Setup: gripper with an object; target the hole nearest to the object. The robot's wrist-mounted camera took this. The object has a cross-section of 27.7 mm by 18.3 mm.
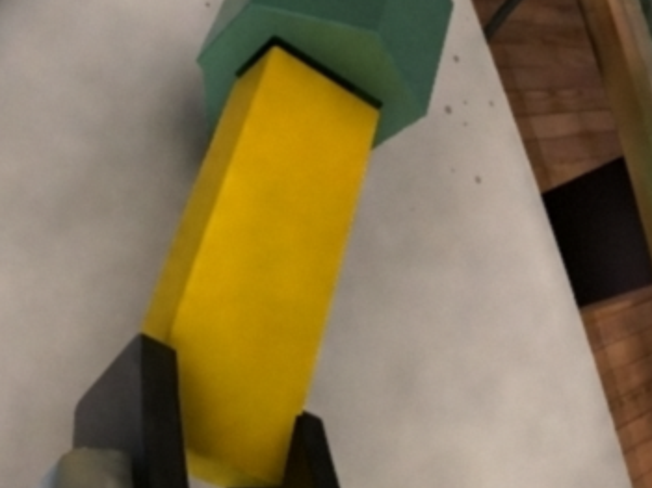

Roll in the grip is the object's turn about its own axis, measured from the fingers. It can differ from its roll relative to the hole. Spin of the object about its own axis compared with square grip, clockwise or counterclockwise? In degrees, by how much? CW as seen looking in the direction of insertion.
counterclockwise, 8 degrees
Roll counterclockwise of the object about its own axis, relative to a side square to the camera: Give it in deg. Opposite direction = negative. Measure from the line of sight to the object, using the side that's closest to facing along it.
-21
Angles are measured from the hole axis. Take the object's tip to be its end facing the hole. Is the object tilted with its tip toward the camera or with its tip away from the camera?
It's tilted 2° with its tip away from the camera.
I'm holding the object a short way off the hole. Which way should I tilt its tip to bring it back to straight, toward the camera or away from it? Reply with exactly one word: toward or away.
toward
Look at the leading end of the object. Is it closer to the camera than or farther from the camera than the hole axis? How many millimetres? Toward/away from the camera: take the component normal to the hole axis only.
0 mm
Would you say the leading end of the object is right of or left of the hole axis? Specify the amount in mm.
0 mm
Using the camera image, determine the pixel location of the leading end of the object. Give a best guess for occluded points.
[306, 95]
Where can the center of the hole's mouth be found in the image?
[307, 88]
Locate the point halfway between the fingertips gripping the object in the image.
[200, 410]
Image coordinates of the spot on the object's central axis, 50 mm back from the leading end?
[241, 298]
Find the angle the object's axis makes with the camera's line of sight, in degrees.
52 degrees
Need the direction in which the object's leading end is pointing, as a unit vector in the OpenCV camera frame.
[0.21, -0.80, 0.56]
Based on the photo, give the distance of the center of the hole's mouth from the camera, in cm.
18.6 cm
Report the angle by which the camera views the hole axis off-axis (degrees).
54 degrees
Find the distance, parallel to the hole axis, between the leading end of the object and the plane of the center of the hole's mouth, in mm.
2 mm
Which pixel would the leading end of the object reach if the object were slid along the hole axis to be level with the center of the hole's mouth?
[309, 88]
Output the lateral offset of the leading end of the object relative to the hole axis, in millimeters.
0 mm
